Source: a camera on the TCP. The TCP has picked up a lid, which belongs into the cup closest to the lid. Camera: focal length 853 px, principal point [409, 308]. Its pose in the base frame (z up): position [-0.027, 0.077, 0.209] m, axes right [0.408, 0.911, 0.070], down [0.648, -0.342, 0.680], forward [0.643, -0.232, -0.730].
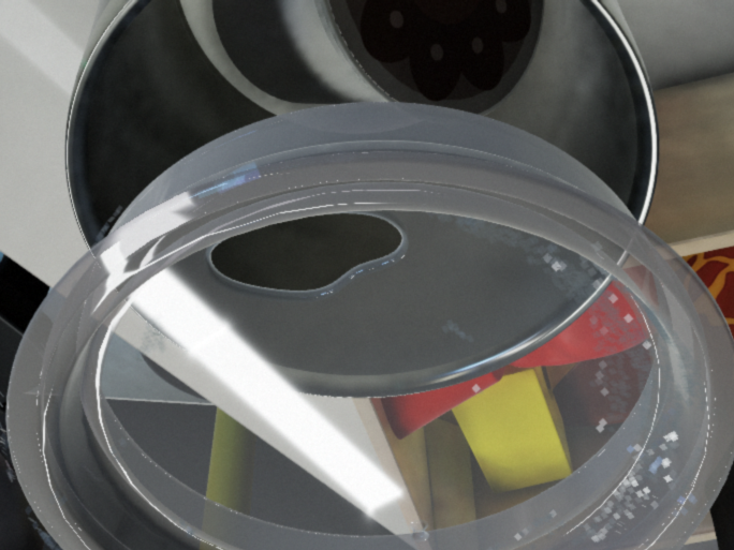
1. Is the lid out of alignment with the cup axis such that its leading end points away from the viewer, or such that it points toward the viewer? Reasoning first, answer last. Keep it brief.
Leading end at [376, 363]
20 mm back along its center line: [379, 491]
If it were straight, that would be at [383, 498]
The difference has a component of 6.8 px toward the viewer
At about 5.44 px/mm, that's 6.8 / 5.44 = 1.2 mm
Its back end leans asin(1.2 / 20) = 3° that way, so its leading end points away from the viewer
Final answer: Away
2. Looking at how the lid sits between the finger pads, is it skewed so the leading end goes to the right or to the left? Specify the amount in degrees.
0°
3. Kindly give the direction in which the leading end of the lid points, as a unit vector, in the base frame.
[0.06, -0.01, -1.00]
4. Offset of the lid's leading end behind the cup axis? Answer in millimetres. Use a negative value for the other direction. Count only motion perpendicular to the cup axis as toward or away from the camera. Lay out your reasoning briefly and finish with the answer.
Leading end at [376, 363], cup at [369, 206]
Gap along the axis ≈ 20.5 mm
Pushed straight in, it lands at [370, 258]
Its miss has a component of 52.0 px away from the viewer
Scale that way ≈ 5.71 px/mm
Offset = 52.0 / 5.71 = 9.1 mm
Final answer: 9.1
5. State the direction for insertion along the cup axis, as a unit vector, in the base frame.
[0.00, 0.00, -1.00]
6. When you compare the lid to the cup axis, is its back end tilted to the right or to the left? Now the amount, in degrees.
Left, 1°
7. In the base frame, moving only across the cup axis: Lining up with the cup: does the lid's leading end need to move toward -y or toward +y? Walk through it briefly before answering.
Move to the right ≈ 0.3 mm, along [0.40, 0.92, 0.00]
Move away from the viewer ≈ -9.1 mm, along [0.92, -0.40, 0.00]
y: 0.3 × 0.92 + -9.1 × -0.4 = 3.9 mm
Final answer: +y
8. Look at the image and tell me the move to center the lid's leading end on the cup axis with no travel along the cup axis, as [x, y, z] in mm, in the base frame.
[-8.2, 3.9, 0.0]
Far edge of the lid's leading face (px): [386, 537]
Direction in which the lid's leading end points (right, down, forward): [-0.05, -0.63, 0.77]
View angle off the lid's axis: 43°
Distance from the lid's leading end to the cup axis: 9.1 mm
